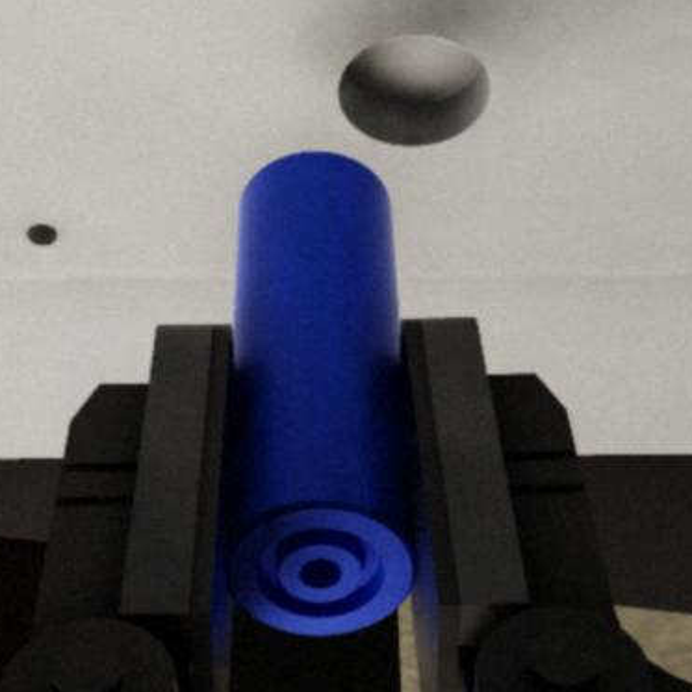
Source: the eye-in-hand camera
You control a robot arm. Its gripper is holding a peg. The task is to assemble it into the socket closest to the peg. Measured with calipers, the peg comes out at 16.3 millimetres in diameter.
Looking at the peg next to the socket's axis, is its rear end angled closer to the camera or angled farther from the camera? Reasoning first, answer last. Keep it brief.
If it were straight, the peg would be seen about 47° from end-on
It's seen about 38° from end-on
Its rear end leans 47 - 38 = 9° closer to the camera, so its leading end points farther from the camera
Answer: Closer

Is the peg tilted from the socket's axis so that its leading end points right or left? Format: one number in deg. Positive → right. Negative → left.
-1

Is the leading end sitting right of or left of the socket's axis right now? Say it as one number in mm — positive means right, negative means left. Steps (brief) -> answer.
Leading end at (315,210), socket at (414,92)
Gap along the axis ≈ 17.7 mm
Pushed straight in, it lands at (315,96)
Its miss has a component of 99.7 px left
Scale that way ≈ 8.78 px/mm
Offset = 99.7 / 8.78 = 11.4 mm
Answer: -11.4
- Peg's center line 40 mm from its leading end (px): (319,494)
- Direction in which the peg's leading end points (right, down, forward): [-0.02, -0.52, 0.86]
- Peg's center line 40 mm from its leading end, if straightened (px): (315,541)
